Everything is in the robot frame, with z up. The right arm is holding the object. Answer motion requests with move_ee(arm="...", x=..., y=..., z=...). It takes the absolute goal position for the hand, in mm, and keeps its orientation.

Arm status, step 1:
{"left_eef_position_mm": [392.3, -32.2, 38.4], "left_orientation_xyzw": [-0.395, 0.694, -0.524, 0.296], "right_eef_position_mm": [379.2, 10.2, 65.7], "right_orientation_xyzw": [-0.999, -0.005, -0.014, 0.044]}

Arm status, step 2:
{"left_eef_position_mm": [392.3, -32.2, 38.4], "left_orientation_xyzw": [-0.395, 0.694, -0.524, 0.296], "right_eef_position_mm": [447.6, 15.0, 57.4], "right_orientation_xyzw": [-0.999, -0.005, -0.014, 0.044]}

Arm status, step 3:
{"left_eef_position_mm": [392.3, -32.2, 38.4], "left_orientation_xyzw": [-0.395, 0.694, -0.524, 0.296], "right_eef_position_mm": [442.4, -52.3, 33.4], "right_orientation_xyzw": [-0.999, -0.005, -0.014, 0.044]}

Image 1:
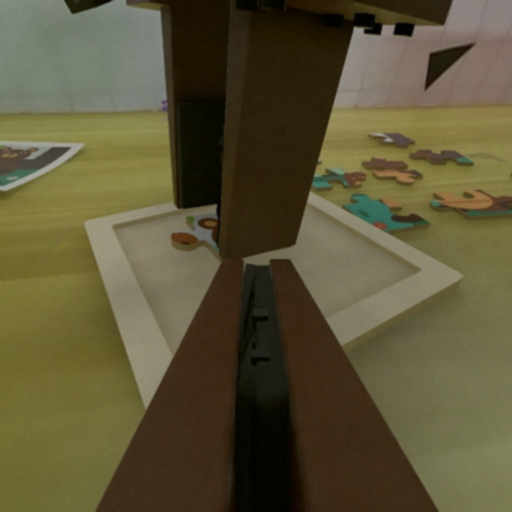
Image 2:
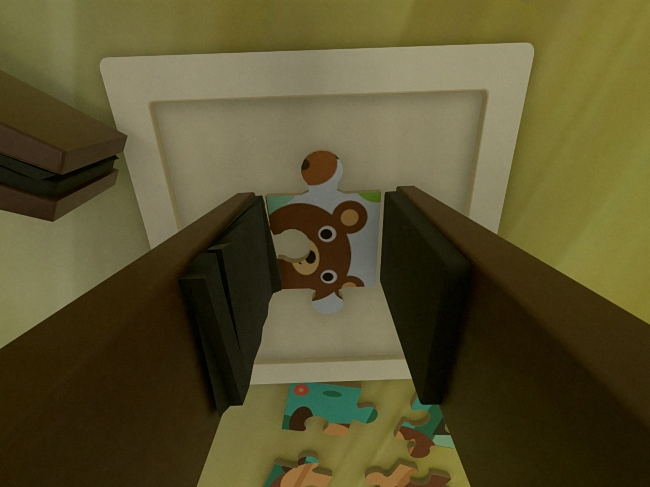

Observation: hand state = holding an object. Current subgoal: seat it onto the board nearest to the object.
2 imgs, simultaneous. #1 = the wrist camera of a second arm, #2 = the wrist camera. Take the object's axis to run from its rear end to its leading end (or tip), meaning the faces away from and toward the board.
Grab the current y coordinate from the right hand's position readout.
-52.3 mm

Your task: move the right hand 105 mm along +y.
move_ee(arm="right", x=442.4, y=52.7, z=33.4)

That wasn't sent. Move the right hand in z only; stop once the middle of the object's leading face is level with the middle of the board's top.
move_ee(arm="right", x=442.4, y=-52.3, z=24.4)
